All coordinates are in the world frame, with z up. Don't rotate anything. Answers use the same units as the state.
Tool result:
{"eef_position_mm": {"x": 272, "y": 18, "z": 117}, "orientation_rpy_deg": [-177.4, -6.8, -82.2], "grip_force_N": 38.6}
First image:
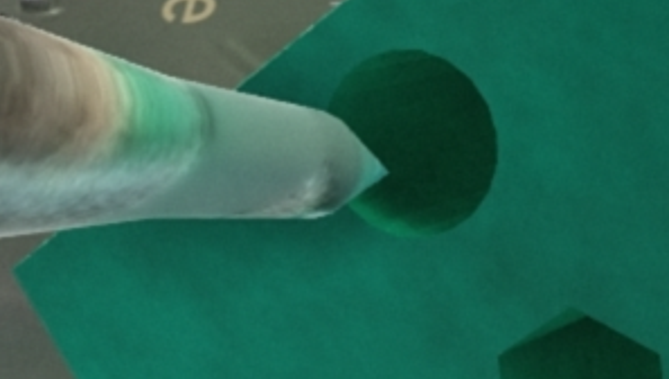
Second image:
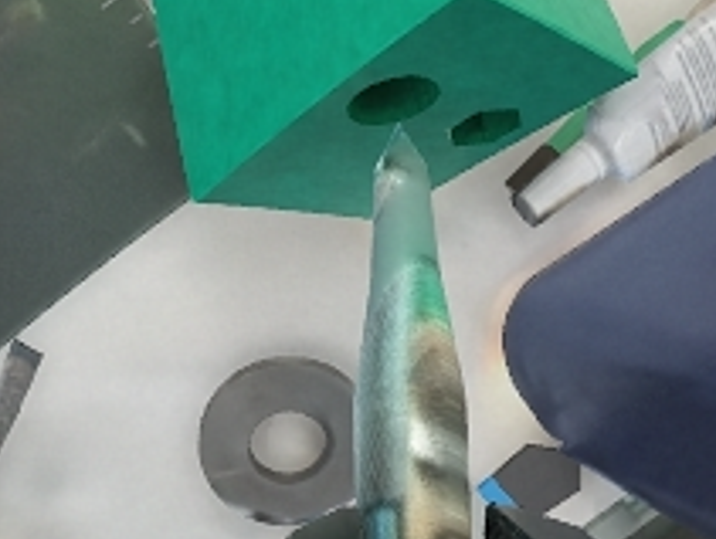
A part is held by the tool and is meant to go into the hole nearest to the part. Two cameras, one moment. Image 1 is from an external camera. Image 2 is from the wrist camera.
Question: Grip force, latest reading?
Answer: 38.6 N
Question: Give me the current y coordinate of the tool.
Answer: 18
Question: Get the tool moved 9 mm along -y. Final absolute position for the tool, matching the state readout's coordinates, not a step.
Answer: {"x": 272, "y": 9, "z": 117}
